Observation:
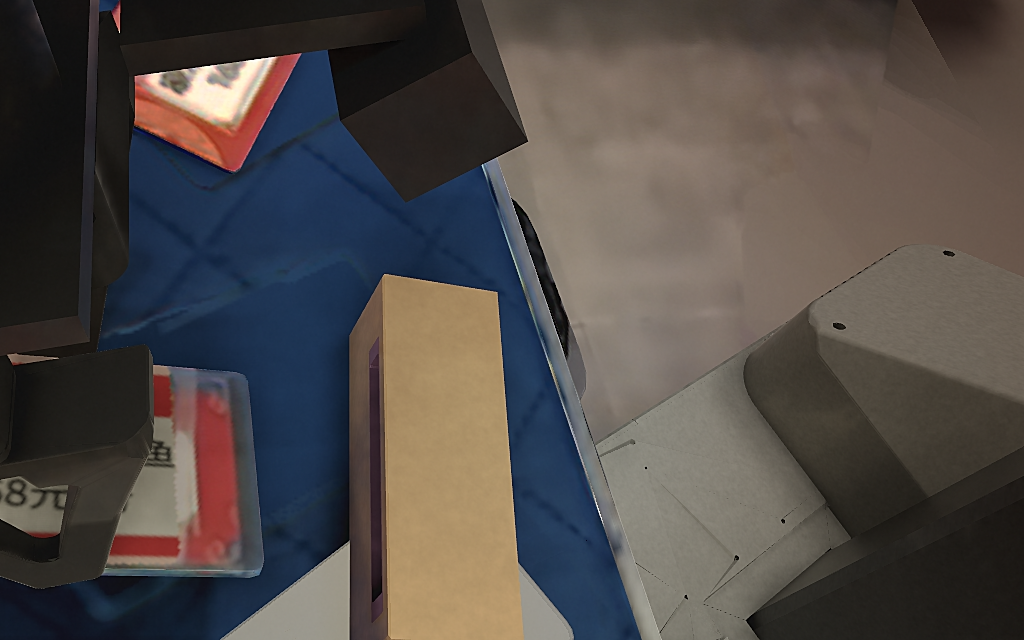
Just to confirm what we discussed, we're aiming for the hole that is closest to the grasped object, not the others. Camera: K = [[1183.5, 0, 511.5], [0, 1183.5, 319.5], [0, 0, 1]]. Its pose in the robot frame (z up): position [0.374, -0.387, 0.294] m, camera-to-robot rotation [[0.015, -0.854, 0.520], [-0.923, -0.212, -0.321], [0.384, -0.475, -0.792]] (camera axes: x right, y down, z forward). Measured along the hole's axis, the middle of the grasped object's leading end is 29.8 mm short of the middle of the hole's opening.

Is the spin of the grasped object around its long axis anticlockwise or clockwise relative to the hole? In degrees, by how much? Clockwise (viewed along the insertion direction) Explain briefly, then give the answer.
Across its leading end, its midline runs from x=246, y=378 to x=263, y=572
Matched to the hole, that would run from x=252, y=363 to x=256, y=584
So it's rolled about 13° anticlockwise
Final answer: 13° anticlockwise
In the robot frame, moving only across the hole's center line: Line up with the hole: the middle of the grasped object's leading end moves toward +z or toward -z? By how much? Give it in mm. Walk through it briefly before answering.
Move toward the bottom of the picture ≈ -2.1 mm, along [-0.92, -0.07, -0.39]
Move further from the camera ≈ -2.5 mm, along [0.39, 0.03, -0.92]
z: -2.1 × -0.39 + -2.5 × -0.92 = 3.1 mm
Final answer: 3.1 mm +z
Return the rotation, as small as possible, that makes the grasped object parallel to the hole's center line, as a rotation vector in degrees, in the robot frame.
[-2, 0, -3]
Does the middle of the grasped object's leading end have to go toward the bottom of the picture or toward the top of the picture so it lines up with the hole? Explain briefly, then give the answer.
Leading end at x=254, y=468, hole at x=375, y=472
Gap along the axis ≈ 29.8 mm
Pushed straight in, it lands at x=371, y=480
Its miss has a component of 8.4 px toward the bottom of the picture
Scale that way ≈ 3.99 px/mm
Offset = 8.4 / 3.99 = 2.1 mm
Final answer: Up
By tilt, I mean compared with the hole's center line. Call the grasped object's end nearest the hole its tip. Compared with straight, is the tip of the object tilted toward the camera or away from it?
The tip is tilted 3° away from the camera.
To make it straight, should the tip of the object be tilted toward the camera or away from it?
The tip should be tilted 3° toward the camera.
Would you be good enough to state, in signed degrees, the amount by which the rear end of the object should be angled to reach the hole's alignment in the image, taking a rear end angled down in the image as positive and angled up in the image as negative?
-2°
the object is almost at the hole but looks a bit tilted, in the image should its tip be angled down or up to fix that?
its tip should be angled down.
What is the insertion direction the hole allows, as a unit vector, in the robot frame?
[0.08, -1.00, 0.00]
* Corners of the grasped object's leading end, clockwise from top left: x=247, y=374, x=265, y=568, x=262, y=575, x=245, y=382
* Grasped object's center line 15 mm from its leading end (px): x=192, y=465
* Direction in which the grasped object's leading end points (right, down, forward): [0.91, 0.11, 0.41]
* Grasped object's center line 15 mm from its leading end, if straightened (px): x=192, y=462
